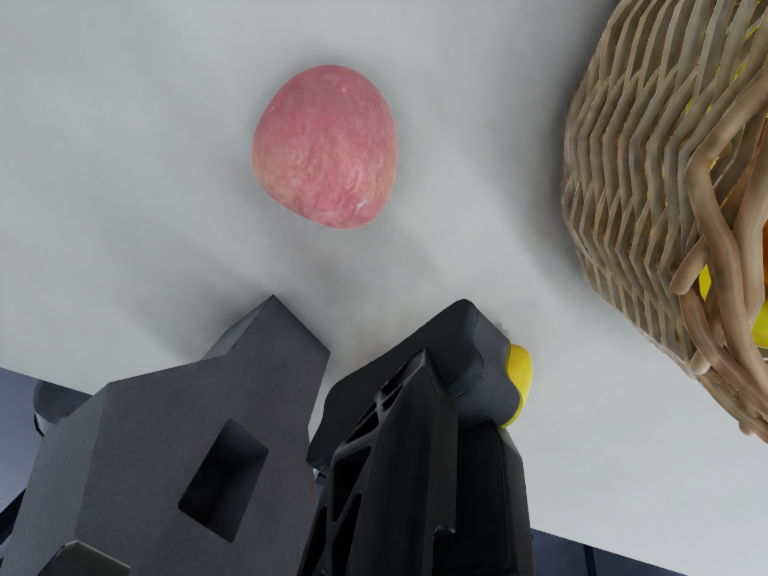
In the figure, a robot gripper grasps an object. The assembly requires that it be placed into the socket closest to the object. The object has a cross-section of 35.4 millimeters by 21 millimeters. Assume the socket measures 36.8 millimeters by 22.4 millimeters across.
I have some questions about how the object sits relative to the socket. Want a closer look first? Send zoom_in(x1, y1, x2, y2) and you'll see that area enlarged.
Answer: zoom_in(10, 116, 470, 576)
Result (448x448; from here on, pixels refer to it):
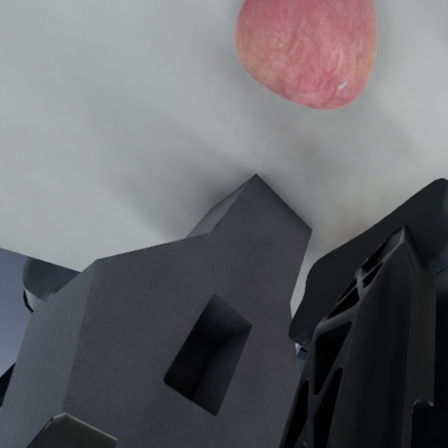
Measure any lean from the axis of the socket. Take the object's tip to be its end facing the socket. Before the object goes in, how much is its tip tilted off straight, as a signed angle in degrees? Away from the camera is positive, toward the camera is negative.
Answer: +11°
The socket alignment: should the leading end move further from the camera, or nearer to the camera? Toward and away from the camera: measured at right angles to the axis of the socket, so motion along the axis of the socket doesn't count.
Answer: Nearer
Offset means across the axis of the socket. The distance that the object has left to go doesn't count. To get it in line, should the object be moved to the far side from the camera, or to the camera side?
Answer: To the camera side, 18.3 mm.
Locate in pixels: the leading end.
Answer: (317, 313)
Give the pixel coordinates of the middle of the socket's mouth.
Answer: (214, 348)
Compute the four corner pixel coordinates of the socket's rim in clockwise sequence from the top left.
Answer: (213, 292), (253, 325), (215, 418), (161, 381)
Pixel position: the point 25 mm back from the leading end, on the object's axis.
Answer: (363, 287)
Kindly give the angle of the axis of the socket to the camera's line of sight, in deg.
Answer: 41 degrees
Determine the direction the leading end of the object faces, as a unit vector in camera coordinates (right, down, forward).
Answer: [-0.69, 0.55, 0.47]
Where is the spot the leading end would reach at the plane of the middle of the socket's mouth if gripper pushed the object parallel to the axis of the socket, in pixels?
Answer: (256, 347)
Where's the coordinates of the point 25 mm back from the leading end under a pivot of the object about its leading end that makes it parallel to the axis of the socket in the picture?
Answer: (370, 284)
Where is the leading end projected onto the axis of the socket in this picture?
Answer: (279, 310)
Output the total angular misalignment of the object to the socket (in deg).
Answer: 11 degrees
